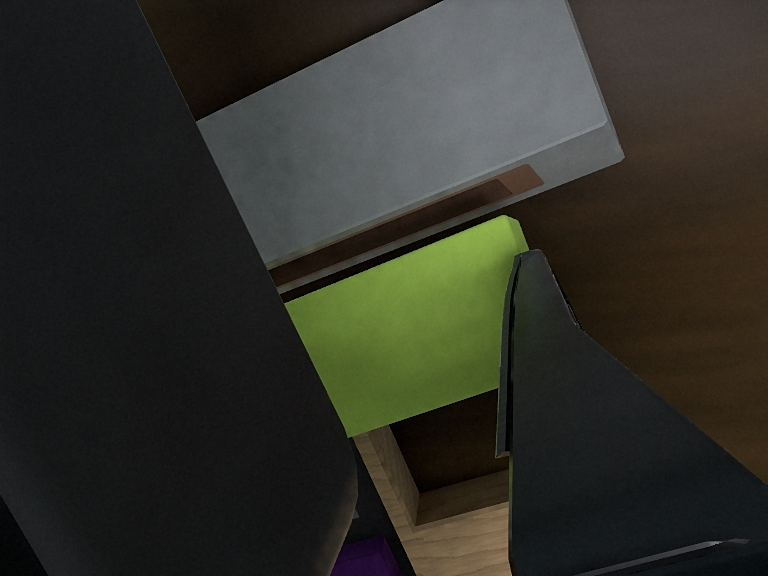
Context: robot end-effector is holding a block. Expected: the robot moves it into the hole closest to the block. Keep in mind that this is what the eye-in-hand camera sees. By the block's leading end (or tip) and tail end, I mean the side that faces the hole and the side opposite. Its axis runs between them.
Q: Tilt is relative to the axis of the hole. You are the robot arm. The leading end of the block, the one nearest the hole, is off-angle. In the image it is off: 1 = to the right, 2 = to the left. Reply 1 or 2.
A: 2
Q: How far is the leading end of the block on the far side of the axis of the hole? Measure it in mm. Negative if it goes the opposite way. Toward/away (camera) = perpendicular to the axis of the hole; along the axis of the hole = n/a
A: -13.1
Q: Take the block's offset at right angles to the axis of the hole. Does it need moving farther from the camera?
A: Yes.
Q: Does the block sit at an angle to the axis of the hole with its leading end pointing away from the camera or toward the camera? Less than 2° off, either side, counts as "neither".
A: toward
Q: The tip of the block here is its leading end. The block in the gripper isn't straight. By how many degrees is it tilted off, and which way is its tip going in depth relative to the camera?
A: 8°, tip toward the camera
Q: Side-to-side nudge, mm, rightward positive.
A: 2.5 mm
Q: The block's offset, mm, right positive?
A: -2.5 mm
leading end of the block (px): (372, 272)
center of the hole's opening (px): (375, 237)
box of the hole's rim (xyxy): [244, 178, 513, 288]
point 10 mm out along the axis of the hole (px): (388, 283)
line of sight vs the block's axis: 82°
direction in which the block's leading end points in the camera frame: [-0.32, -0.94, 0.12]
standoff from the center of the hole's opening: 10.7 mm
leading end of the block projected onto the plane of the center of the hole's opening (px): (358, 219)
